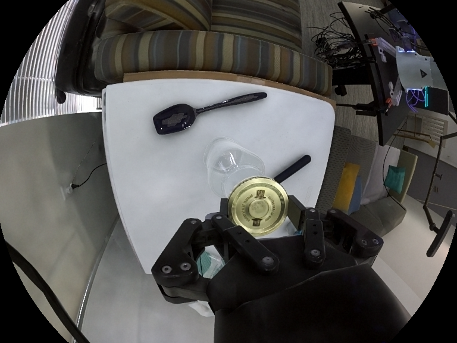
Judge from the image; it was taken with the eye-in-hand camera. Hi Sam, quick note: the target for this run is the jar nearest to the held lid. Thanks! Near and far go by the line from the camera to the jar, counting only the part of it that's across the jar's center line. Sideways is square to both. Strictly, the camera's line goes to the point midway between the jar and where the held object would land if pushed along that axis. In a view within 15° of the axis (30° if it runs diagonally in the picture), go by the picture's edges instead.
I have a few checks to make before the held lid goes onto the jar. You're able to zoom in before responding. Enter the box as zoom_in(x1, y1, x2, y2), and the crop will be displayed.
zoom_in(190, 150, 310, 270)
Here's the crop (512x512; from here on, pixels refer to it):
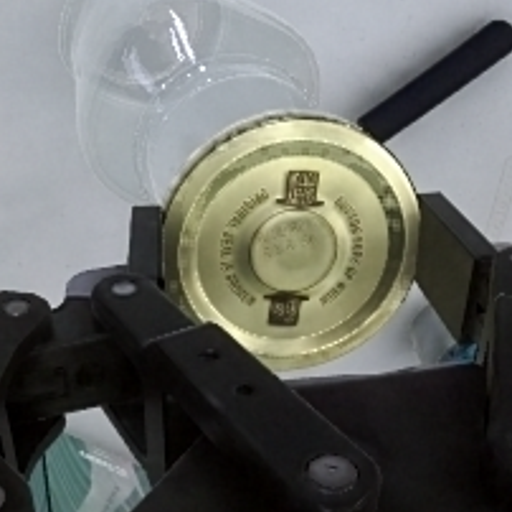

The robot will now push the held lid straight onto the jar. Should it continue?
Not yet. Tilt the held lid's tail end 2.6° right and 16.9° away from the camera, pivoting on its leading end. Then slide it straight on.

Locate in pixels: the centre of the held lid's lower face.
(287, 237)

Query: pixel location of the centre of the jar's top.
(240, 165)

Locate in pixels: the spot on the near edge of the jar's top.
(189, 91)

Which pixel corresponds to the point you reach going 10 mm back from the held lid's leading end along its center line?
(294, 252)

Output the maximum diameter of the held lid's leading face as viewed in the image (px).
259 px

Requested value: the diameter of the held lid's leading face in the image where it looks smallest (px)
236 px

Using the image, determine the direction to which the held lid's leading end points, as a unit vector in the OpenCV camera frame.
[-0.01, -0.15, 0.99]

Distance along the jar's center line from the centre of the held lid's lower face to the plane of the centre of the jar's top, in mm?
41 mm

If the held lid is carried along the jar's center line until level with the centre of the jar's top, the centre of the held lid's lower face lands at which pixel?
(237, 165)
